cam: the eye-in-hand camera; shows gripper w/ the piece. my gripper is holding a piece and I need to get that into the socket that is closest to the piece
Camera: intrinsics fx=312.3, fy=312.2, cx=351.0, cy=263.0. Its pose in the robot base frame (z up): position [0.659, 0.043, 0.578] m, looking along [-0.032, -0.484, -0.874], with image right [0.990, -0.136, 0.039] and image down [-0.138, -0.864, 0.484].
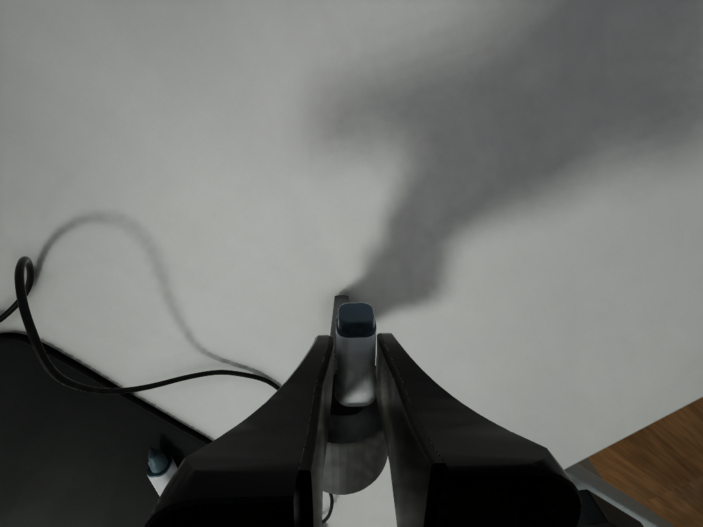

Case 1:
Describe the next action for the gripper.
Swing the piece's tail end 2 degrees towards the camera, pivoting on its leading end. Move the piece 5 mm left. Then guide it straight in.
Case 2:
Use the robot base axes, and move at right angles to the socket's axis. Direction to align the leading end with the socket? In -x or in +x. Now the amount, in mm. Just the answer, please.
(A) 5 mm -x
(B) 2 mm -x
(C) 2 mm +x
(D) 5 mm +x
A
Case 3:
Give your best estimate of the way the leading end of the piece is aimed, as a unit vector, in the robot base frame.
[-0.14, -0.99, 0.04]
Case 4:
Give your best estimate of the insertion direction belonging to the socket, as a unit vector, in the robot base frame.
[-0.15, -0.99, 0.00]
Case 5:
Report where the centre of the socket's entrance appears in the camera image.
(342,393)
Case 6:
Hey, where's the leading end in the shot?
(355,389)
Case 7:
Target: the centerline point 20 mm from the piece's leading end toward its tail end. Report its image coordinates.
(355,348)
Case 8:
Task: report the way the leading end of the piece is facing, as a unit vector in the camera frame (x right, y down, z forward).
[0.00, 0.89, 0.45]
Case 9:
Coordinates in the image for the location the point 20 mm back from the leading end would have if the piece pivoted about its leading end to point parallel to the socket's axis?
(356,350)
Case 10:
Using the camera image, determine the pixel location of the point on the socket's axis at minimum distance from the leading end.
(342,389)
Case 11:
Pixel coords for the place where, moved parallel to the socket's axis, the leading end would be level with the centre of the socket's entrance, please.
(355,393)
